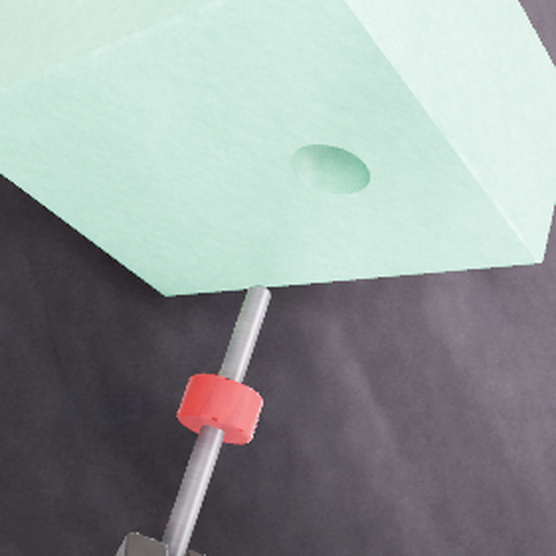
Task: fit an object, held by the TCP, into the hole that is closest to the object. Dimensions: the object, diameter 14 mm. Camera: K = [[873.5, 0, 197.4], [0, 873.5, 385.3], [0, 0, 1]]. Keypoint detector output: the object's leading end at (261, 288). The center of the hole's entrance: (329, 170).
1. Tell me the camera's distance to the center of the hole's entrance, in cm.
18.6 cm

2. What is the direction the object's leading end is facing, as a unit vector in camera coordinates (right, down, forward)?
[0.32, -0.91, 0.28]

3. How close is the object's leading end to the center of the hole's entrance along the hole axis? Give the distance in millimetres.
31.8 mm

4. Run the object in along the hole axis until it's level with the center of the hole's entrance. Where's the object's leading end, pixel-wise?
(305, 148)

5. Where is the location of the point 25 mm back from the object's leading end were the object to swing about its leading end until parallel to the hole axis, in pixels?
(222, 409)

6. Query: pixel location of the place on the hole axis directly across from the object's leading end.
(287, 307)

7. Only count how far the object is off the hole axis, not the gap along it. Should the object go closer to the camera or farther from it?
Farther

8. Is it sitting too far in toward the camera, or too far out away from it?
Too far in toward the camera

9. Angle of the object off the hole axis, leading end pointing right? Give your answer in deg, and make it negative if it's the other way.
1

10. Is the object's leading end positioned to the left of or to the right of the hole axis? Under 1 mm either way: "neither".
left

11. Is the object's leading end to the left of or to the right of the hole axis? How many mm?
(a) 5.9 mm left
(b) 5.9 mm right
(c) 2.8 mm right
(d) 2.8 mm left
a

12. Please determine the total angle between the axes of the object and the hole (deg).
1 degree
